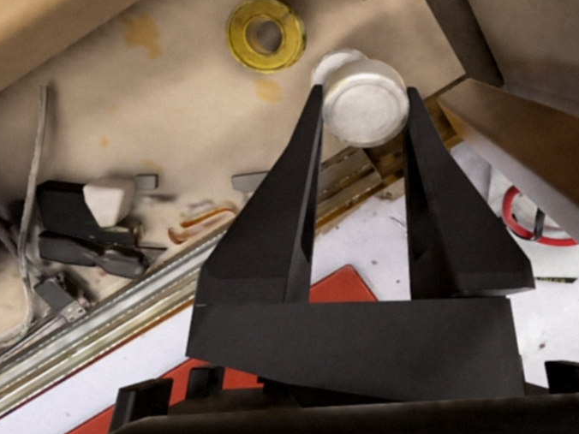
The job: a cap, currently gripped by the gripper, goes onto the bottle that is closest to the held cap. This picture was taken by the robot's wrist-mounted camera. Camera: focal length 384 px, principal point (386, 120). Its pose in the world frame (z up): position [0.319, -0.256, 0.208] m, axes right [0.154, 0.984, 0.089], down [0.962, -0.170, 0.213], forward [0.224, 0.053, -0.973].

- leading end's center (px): (364, 96)
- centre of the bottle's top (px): (343, 84)
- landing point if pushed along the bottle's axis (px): (364, 93)

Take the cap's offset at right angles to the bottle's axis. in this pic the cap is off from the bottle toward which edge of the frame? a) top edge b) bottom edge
b

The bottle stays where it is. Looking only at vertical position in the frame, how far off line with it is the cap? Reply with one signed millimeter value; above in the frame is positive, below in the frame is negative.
-3.7 mm

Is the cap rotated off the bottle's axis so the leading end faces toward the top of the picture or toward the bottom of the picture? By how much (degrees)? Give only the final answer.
23.3 deg up

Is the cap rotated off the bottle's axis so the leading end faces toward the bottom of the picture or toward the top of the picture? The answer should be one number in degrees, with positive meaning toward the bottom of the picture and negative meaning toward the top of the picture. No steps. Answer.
-23.3

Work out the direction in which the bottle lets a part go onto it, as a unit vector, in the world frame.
[0.00, 0.00, -1.00]

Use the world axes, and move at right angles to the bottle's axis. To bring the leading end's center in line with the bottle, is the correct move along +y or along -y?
-y

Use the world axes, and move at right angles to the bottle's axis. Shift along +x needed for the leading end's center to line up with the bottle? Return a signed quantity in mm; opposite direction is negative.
-4.9

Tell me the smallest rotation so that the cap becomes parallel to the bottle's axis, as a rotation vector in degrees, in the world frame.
[-4, -23, 0]

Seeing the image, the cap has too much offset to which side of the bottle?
The right

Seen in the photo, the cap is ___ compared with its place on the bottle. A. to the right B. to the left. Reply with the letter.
A

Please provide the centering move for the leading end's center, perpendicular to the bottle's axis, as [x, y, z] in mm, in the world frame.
[-4.9, -7.5, 0.0]
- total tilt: 23.3 deg
